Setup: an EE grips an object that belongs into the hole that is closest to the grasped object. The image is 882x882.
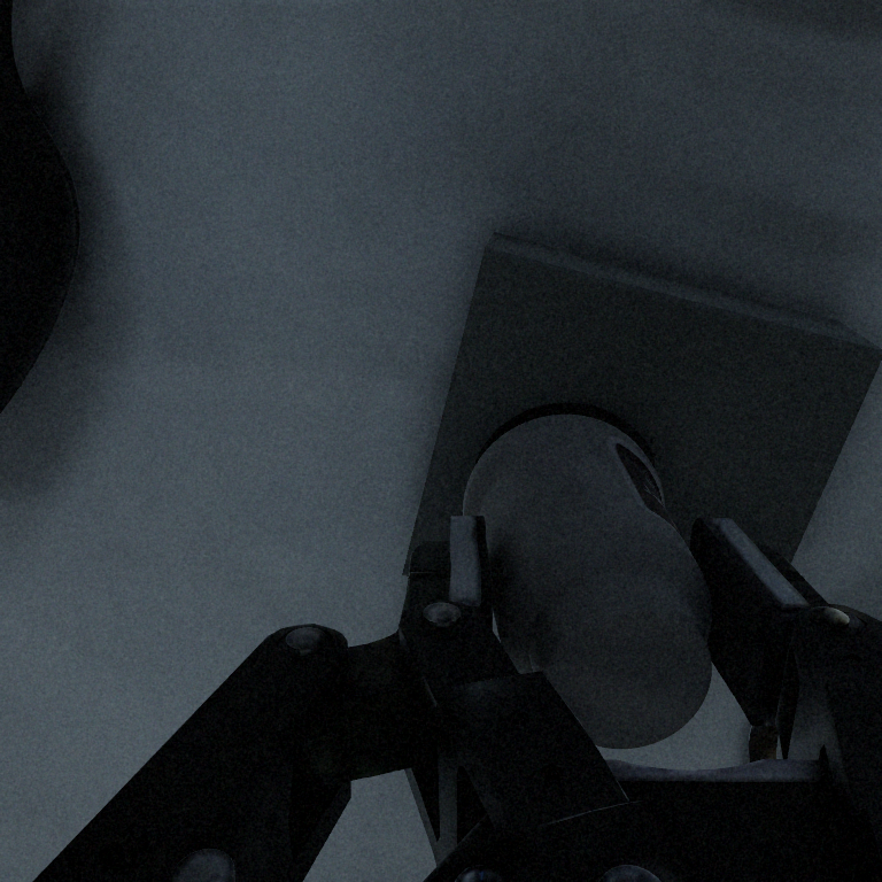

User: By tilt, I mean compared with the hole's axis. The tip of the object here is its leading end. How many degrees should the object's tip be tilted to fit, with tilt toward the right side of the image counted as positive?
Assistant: 7°

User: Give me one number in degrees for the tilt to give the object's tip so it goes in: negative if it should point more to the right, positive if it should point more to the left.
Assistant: -7°

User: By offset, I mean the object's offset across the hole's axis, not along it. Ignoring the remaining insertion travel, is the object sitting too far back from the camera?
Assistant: No.

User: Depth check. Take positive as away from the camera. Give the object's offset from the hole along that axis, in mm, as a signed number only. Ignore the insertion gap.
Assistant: -2.2

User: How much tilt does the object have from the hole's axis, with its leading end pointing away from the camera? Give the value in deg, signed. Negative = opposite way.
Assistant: +2

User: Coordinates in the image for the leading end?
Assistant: [559, 507]

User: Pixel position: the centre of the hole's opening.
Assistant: [564, 493]

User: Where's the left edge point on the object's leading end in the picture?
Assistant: [461, 513]

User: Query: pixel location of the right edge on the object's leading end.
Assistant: [658, 500]

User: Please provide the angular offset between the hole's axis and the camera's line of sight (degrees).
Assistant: 23°

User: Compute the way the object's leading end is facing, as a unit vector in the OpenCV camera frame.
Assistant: [0.00, -0.30, 0.95]

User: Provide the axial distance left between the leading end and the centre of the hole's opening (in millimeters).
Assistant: 13.0 mm

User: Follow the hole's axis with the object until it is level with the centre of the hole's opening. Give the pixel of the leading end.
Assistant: [559, 485]

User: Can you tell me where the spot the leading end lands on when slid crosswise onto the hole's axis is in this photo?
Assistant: [565, 515]
